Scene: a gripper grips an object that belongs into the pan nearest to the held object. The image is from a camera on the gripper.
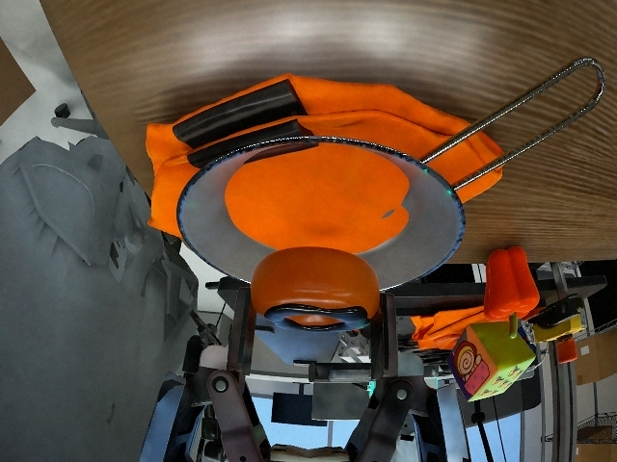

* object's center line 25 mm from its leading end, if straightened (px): (313, 320)
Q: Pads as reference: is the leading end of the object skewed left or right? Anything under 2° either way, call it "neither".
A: neither
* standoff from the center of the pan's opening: 7.5 mm
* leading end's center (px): (316, 270)
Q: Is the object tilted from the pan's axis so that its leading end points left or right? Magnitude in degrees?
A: 0°
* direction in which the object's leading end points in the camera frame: [0.05, -0.86, 0.51]
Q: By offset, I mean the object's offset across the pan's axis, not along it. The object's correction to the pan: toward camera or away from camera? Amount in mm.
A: Toward camera, 6.7 mm.
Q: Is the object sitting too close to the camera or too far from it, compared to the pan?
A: Too far
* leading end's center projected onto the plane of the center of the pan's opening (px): (317, 256)
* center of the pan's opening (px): (320, 250)
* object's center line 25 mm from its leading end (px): (314, 320)
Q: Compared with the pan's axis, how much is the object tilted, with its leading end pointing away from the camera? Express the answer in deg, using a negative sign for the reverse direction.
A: -1
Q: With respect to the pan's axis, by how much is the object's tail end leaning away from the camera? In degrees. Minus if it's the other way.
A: +1
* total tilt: 1°
